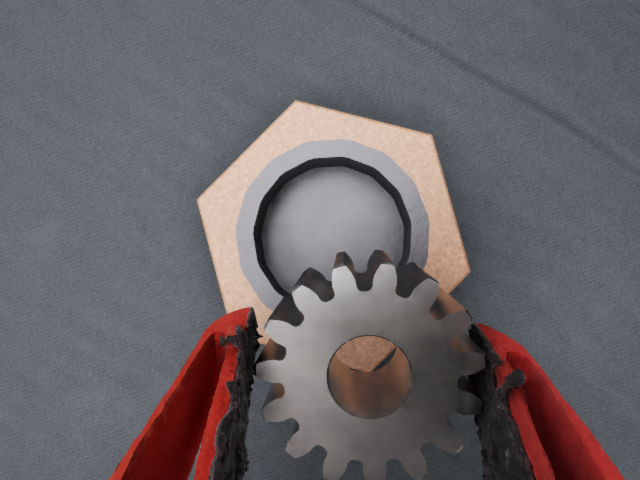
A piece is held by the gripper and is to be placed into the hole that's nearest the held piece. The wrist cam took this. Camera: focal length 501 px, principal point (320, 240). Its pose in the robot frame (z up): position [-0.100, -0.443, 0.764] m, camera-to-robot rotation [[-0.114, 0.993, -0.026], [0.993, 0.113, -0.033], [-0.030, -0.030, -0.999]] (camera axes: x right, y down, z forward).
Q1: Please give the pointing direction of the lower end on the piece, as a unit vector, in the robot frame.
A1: [-0.10, 0.01, -1.00]
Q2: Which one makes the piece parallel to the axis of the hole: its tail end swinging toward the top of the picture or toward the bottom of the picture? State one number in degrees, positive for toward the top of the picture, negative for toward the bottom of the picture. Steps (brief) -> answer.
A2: Lower end at (364, 339)
20 mm back along its center line: (368, 367)
If it were straight, that would be at (370, 357)
The difference has a component of 9.9 px toward the bottom of the picture
At about 5.24 px/mm, that's 9.9 / 5.24 = 1.9 mm
Its tail end leans asin(1.9 / 20) = 5° that way, so its lower end points toward the top of the picture
Final answer: 5
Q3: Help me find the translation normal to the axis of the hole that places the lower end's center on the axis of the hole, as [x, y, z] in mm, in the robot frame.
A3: [-24.2, -10.5, 0.0]
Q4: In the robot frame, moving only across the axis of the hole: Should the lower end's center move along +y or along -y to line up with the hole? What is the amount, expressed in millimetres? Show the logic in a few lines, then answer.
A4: Move right ≈ -7.7 mm, along [-0.11, 0.99, 0.00]
Move toward the bottom of the picture ≈ -25.3 mm, along [0.99, 0.11, 0.00]
y: -7.7 × 0.99 + -25.3 × 0.11 = -10.4 mm
Final answer: -y, 10.4 mm
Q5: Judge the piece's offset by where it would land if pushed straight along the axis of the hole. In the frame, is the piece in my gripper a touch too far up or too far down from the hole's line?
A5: down
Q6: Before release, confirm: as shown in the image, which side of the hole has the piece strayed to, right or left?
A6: Right
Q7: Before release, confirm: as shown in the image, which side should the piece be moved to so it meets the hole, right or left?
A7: Left
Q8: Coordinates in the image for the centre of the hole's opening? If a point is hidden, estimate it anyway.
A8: (332, 235)
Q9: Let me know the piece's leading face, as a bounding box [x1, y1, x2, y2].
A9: [274, 249, 456, 429]
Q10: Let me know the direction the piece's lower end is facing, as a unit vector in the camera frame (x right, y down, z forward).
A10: [0.06, -0.06, 1.00]
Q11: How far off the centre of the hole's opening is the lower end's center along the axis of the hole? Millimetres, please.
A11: Unclear when looking along the axis: roughly 14 to 29 mm. A side view would help.
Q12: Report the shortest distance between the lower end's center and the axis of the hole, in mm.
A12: 26.4 mm
